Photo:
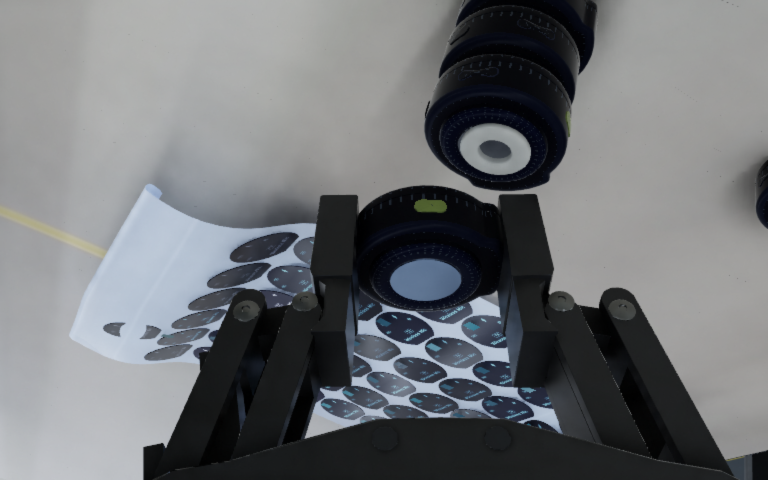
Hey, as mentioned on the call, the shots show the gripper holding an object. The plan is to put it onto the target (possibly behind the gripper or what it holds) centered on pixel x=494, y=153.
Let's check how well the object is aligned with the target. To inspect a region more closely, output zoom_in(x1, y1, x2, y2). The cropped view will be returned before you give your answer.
zoom_in(290, 30, 580, 320)
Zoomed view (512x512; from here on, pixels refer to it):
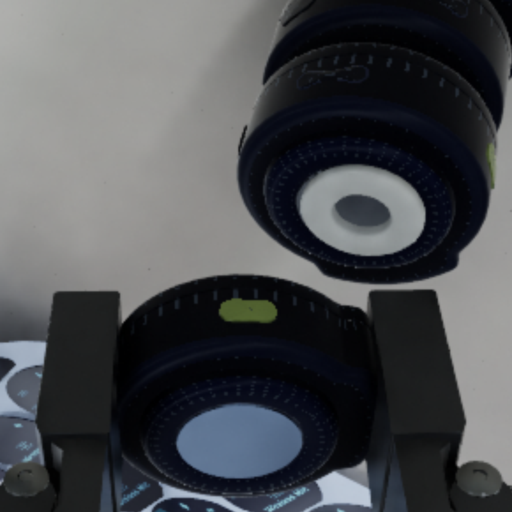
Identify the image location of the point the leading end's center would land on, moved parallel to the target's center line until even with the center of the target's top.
[270, 263]
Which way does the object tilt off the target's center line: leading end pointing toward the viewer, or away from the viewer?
away
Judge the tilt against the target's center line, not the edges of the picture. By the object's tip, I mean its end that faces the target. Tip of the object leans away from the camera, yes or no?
Yes
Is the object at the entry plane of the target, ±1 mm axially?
no
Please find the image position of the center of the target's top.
[361, 217]
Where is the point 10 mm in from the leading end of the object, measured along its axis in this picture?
[247, 427]
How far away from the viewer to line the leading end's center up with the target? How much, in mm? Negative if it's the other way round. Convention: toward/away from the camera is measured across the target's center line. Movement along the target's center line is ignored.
-12
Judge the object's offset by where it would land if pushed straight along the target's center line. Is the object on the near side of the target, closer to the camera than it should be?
No
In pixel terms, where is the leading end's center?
[244, 357]
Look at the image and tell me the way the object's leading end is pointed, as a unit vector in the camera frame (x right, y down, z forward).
[0.01, -0.78, 0.62]
